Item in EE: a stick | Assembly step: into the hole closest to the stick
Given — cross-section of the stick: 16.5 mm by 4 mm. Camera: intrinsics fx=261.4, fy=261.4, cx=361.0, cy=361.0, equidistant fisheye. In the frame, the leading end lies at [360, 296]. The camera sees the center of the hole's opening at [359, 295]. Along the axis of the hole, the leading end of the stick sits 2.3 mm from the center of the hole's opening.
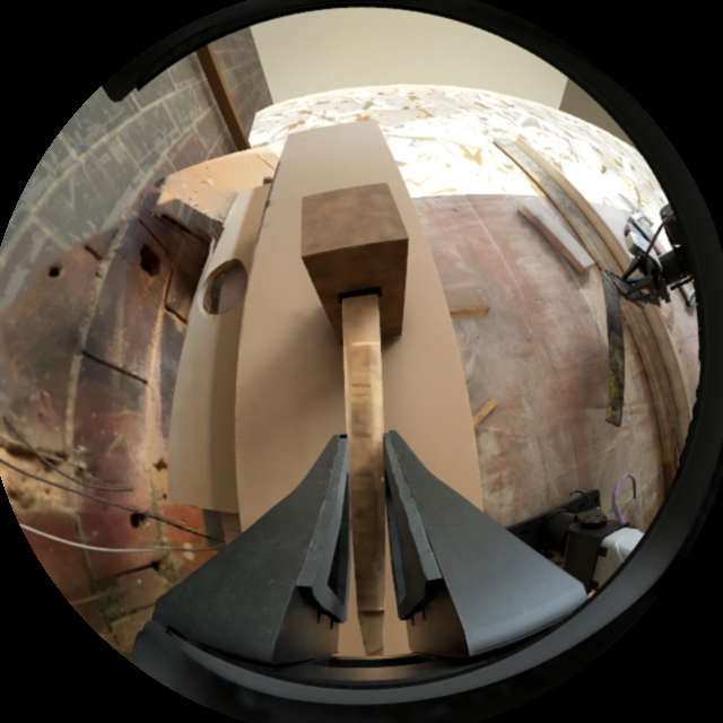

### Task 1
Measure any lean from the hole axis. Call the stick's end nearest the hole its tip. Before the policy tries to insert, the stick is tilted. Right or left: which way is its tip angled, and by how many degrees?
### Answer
Right, 5 degrees
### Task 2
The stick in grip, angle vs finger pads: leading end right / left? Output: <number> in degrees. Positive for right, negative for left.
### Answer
0
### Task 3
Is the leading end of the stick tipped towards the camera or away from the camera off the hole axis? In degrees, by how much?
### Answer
0 degrees
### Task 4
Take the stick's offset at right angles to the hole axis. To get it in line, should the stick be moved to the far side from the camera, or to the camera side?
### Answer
To the far side from the camera, 1.8 mm.
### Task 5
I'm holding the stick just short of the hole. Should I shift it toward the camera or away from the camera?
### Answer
I should shift it away from the camera.
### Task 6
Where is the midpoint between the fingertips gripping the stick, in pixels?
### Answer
[365, 445]
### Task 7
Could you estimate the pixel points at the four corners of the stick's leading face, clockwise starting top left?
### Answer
[343, 295], [378, 293], [378, 298], [344, 300]
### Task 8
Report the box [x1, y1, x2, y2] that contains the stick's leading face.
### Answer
[343, 293, 378, 300]
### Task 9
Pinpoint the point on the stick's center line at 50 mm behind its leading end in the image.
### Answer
[366, 404]
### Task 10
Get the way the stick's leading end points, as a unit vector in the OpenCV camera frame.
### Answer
[-0.05, -0.94, 0.33]
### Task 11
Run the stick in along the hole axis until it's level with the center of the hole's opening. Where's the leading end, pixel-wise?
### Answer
[360, 292]
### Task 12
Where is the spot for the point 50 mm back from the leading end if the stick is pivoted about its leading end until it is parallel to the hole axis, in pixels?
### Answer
[377, 403]
